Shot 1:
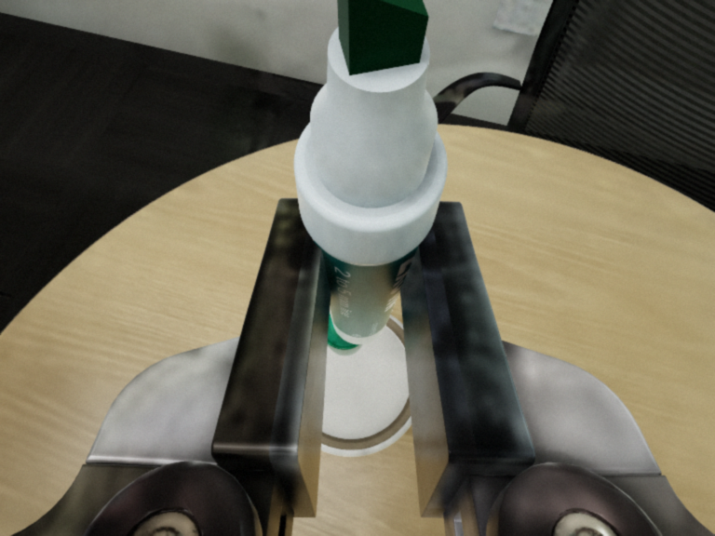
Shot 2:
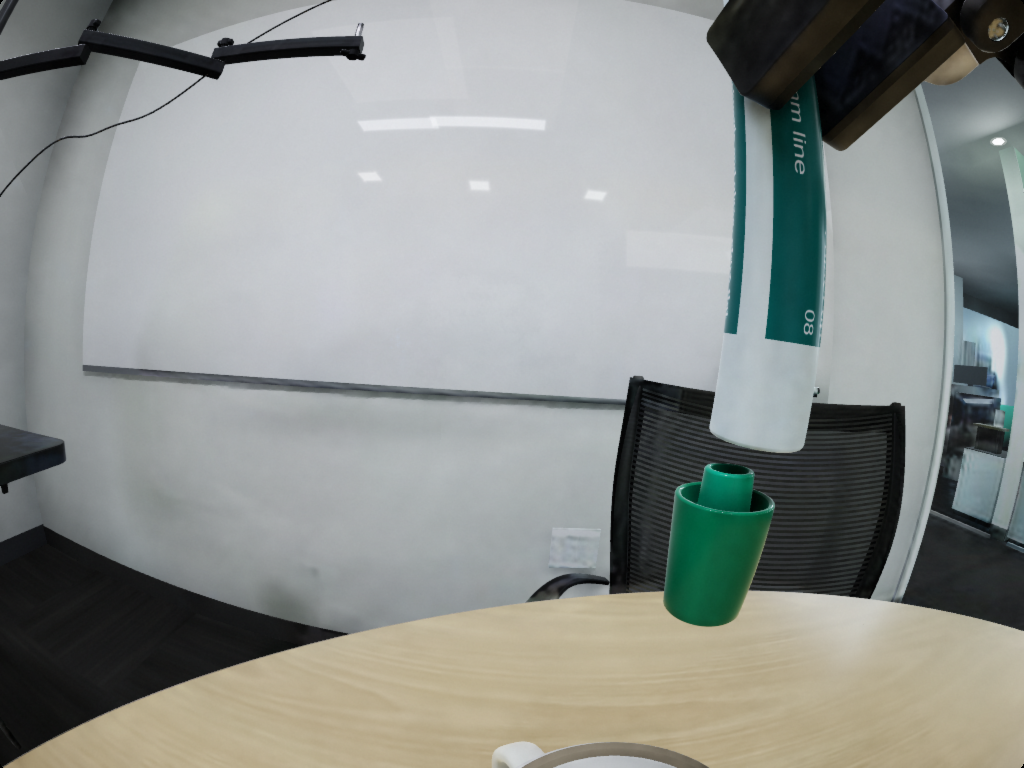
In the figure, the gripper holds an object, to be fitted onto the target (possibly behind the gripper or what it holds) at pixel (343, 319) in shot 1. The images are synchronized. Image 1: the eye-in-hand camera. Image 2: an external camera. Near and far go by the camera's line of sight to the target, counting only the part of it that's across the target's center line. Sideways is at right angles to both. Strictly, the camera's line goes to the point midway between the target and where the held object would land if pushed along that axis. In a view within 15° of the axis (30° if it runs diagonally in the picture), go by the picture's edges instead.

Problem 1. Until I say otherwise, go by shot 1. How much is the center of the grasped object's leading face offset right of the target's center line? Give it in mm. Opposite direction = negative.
5.3
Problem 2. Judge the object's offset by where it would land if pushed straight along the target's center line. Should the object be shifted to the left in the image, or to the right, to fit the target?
It should be shifted to the left.
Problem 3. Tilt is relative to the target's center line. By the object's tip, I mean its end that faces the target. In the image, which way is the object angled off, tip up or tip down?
Tip up
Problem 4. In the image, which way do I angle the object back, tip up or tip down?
Tip down
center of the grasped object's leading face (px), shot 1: (359, 317)
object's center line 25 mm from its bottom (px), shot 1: (360, 301)
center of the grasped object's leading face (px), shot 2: (756, 438)
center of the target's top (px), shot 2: (730, 468)
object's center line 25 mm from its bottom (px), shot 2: (776, 299)
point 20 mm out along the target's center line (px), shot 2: (743, 354)
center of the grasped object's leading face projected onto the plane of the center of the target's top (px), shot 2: (751, 467)
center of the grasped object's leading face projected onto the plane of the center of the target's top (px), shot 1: (359, 321)
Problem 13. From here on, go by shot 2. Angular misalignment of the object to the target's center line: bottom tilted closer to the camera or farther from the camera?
farther
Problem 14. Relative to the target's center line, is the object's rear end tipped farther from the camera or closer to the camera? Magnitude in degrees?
3.6 degrees closer
